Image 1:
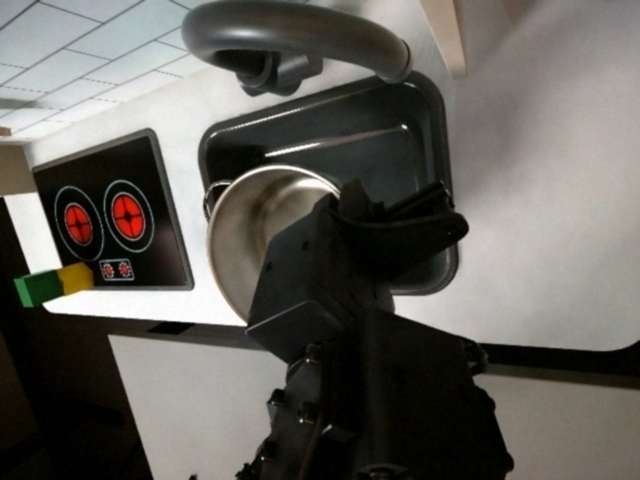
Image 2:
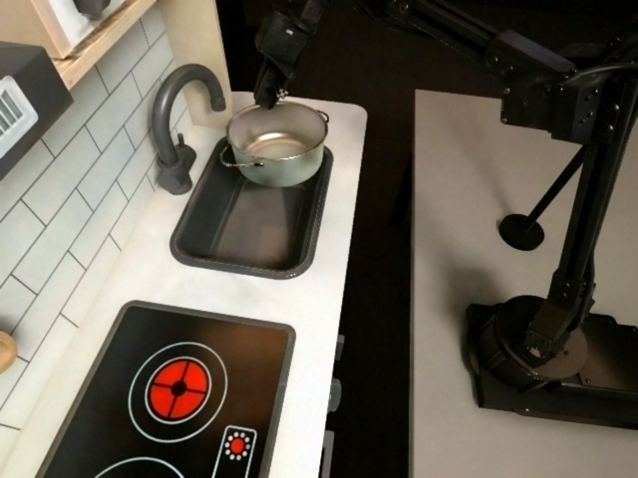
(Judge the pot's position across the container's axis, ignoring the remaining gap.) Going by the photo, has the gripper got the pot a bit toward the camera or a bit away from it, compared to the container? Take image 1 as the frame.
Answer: A bit toward the camera, 14 mm.
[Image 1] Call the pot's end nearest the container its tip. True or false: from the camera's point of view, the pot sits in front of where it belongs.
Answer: True
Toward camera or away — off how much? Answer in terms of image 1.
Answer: 14 mm toward the camera.
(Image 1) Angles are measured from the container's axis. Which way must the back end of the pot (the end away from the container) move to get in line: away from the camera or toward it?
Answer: Away from the camera
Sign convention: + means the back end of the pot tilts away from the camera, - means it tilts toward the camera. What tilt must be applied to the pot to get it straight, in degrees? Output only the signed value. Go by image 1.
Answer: +4
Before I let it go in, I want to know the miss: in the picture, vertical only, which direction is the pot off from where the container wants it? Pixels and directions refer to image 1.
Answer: Down
